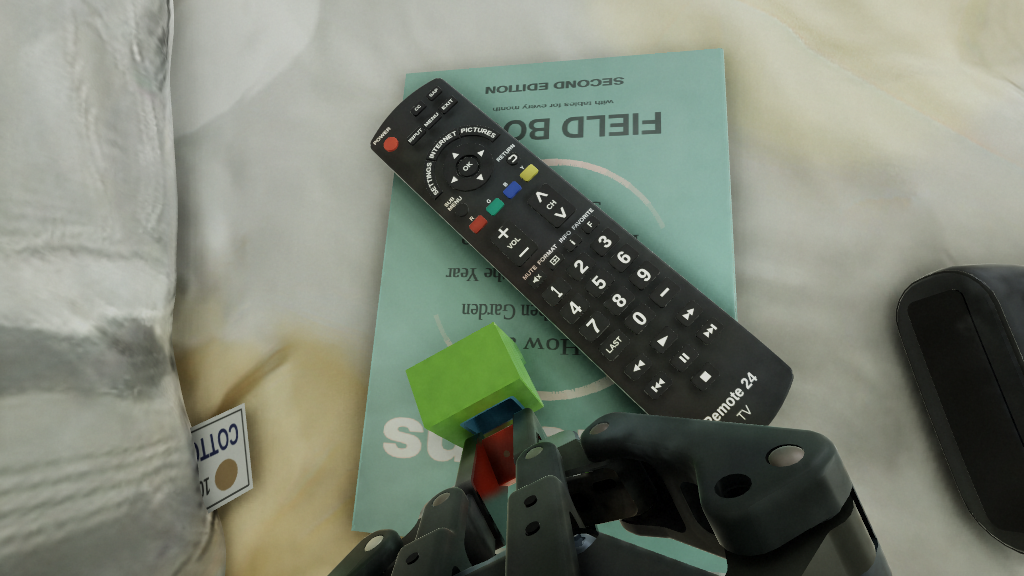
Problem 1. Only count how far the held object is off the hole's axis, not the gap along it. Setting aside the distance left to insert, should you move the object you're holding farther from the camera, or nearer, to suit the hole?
Nearer
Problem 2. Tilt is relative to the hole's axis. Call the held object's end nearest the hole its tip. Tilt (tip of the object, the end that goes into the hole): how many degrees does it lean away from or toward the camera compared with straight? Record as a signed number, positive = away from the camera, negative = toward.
-8°
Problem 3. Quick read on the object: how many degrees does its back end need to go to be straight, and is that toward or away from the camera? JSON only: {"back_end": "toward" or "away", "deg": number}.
{"back_end": "toward", "deg": 8}
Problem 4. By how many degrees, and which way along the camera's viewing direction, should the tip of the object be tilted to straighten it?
8° away from the camera
